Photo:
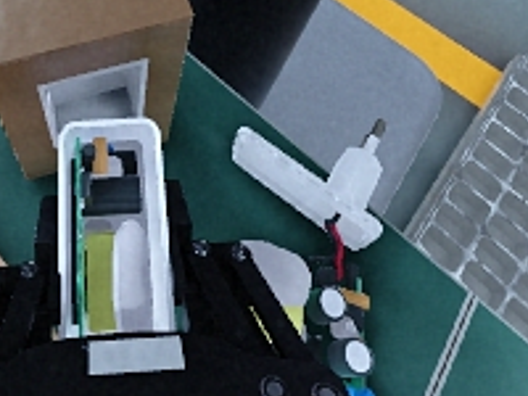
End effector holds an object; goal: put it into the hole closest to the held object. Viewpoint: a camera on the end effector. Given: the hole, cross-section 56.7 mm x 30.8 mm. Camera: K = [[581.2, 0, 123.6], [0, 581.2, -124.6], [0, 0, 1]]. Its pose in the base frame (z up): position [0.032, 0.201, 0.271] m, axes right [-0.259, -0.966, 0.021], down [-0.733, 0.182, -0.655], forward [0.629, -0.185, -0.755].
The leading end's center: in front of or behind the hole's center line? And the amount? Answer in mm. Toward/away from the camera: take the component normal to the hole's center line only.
Can't tell exactly from this view: somewhere between 6.0 mm in front and 6.0 mm behind. A closer look or another angle would help.
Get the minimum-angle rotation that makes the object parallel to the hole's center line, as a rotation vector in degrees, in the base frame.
[0, 12, 11]
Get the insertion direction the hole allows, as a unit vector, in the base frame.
[1.00, 0.00, 0.00]
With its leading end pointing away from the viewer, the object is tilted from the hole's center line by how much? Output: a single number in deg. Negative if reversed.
-11
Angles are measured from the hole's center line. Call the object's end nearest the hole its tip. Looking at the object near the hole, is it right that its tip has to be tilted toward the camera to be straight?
No
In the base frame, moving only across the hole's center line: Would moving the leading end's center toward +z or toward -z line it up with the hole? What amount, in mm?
Unclear from this view: somewhere between 7.0 mm -z and 4.0 mm +z. I'd look again from closer, or from another side.
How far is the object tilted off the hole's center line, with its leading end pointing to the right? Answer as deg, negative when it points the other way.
12
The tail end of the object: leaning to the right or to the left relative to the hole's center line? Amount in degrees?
left, 12°
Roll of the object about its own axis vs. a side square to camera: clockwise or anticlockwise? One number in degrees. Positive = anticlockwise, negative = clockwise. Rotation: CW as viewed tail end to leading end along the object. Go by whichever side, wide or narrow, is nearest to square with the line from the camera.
-1
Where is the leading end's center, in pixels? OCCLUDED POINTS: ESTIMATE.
[107, 129]
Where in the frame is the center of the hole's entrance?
[96, 108]
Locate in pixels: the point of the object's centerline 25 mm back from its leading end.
[111, 213]
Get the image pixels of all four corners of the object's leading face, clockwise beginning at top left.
[63, 121], [154, 116], [142, 134], [71, 138]
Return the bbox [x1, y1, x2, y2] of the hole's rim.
[45, 64, 141, 144]
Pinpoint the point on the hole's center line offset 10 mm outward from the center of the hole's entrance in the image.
[103, 137]
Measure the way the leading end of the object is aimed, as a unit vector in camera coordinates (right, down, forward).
[-0.06, -0.87, 0.48]
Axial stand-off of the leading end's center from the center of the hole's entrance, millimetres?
7.8 mm
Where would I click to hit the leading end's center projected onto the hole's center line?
[102, 130]
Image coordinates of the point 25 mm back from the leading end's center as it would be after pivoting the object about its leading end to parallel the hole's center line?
[127, 209]
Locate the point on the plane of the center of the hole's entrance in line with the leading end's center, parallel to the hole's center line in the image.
[102, 106]
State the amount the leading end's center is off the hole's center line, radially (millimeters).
2.1 mm
